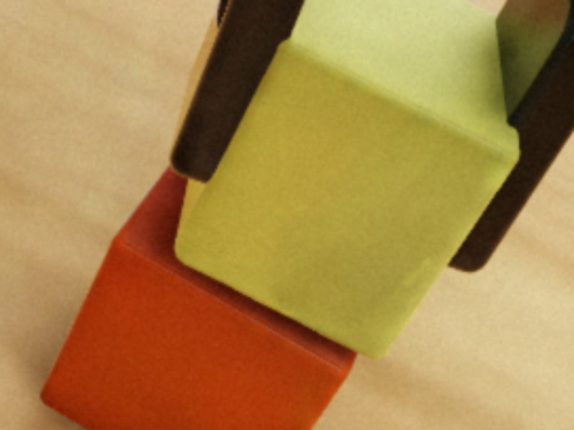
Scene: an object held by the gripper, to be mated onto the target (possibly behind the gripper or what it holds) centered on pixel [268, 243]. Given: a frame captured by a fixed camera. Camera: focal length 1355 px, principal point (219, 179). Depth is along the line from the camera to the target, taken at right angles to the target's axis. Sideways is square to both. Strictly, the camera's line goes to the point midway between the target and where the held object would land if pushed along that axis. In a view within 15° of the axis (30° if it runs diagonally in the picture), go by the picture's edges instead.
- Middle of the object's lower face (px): (284, 238)
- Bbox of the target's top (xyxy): [110, 125, 408, 379]
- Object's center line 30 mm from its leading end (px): (385, 56)
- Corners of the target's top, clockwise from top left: (198, 125), (408, 248), (348, 379), (110, 238)
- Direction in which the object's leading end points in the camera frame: [-0.35, 0.72, 0.60]
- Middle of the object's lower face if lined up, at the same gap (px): (272, 235)

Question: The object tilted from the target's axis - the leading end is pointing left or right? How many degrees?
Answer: Right, 0.9°

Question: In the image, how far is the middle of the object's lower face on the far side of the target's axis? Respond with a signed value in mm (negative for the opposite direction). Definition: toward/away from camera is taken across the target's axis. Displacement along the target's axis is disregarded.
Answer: 1

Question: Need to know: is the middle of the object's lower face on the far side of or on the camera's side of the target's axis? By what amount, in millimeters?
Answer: Far side, 1 mm

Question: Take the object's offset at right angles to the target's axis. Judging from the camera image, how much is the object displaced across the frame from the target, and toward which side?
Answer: 1 mm toward the right

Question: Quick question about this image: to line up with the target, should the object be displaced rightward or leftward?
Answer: It should be displaced leftward.
